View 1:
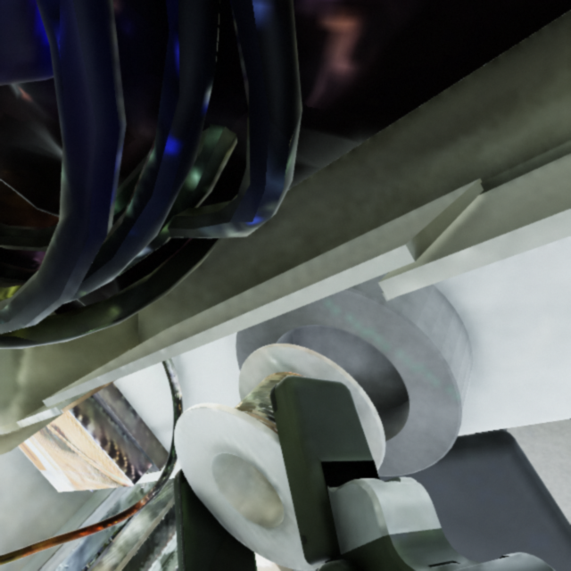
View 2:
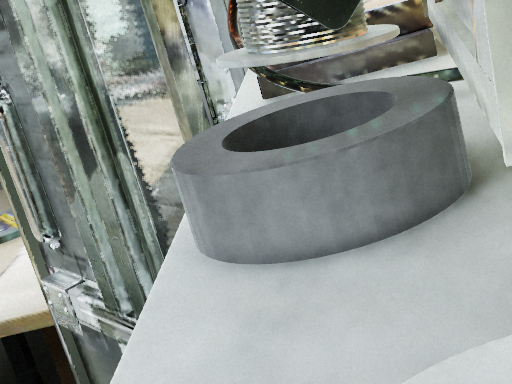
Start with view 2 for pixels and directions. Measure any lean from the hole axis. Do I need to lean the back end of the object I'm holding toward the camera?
Yes.
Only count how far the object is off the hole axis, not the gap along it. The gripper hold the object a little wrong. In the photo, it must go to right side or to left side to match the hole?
Left side
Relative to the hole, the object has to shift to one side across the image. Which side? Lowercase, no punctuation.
left
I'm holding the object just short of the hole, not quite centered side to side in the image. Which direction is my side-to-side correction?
Leftward.
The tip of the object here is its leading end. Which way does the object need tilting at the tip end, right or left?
Right
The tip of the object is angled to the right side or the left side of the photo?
It is angled to the left side.
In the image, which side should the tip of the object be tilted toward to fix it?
Right
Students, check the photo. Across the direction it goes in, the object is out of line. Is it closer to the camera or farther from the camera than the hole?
Closer
